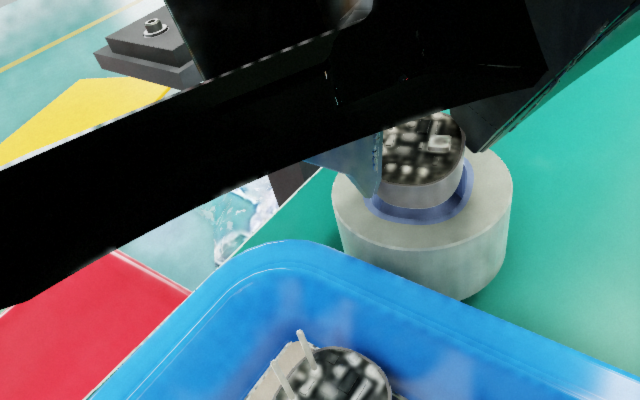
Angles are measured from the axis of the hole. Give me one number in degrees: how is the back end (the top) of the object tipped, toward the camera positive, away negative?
+8°
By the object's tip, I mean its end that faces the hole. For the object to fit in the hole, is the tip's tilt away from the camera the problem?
Yes
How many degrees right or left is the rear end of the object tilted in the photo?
2° left.
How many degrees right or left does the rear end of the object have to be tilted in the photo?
2° right.
